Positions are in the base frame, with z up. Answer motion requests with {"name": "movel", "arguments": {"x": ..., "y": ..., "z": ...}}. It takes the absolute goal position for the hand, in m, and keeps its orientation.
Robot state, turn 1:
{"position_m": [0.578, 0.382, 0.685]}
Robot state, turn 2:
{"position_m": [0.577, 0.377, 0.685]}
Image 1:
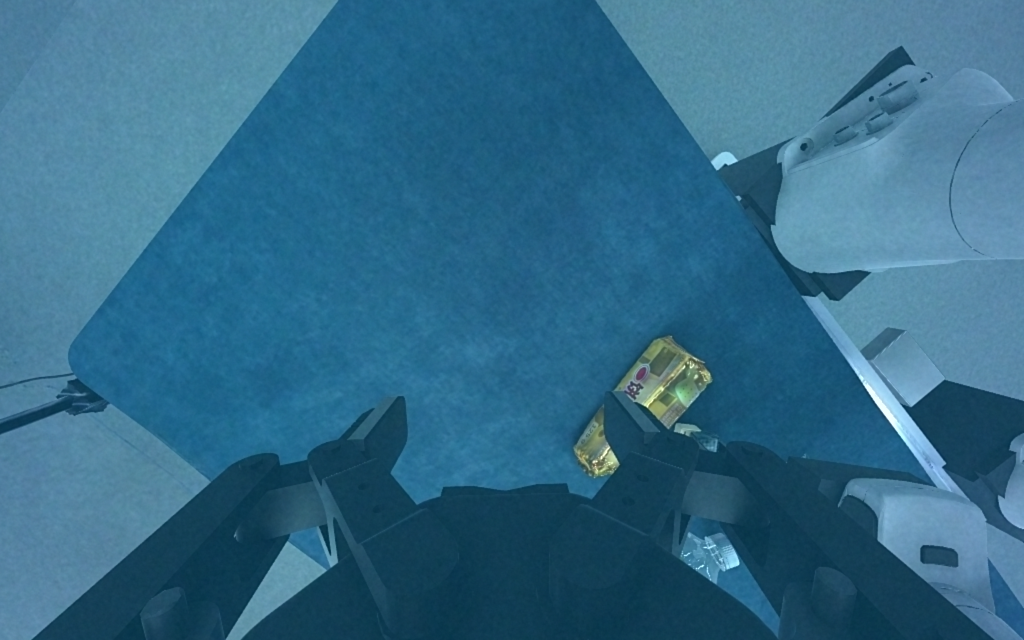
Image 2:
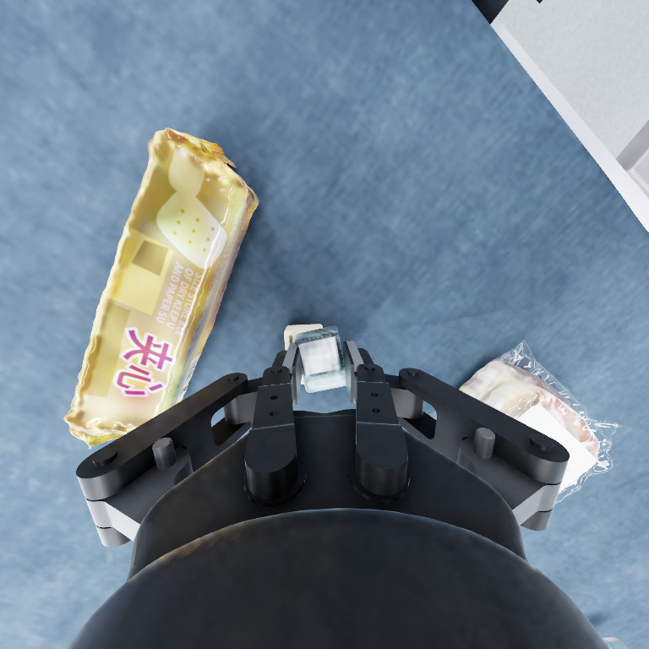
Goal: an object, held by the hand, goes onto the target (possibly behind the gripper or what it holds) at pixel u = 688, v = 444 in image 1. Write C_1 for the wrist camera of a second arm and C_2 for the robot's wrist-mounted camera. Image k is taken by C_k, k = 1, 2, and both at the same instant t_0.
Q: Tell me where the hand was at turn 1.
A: [0.578, 0.382, 0.685]
